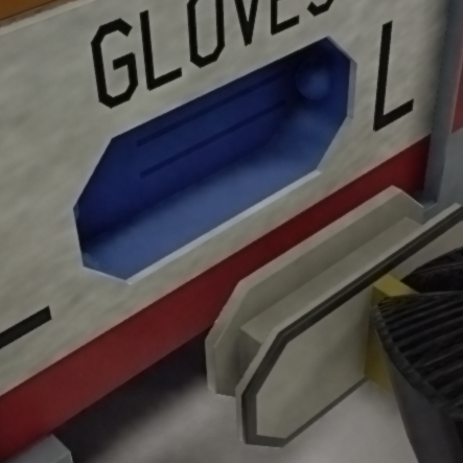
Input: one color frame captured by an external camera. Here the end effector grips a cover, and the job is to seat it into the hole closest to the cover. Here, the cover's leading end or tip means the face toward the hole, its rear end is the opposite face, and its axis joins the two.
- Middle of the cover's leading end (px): [316, 288]
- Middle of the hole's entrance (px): [230, 158]
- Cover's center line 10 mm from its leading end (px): [361, 317]
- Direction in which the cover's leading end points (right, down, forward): [-0.69, -0.47, 0.55]
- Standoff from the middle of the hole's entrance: 13.1 mm
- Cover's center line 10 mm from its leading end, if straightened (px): [362, 317]
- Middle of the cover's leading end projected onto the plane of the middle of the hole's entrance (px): [261, 253]
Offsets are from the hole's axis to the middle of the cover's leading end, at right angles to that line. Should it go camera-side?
Yes.
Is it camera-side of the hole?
No.
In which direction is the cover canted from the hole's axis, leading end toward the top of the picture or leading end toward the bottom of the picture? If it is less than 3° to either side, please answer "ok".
ok
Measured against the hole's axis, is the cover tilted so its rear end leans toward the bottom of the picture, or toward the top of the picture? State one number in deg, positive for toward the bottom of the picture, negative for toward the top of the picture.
0
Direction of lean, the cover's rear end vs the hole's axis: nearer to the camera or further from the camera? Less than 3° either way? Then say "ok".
ok
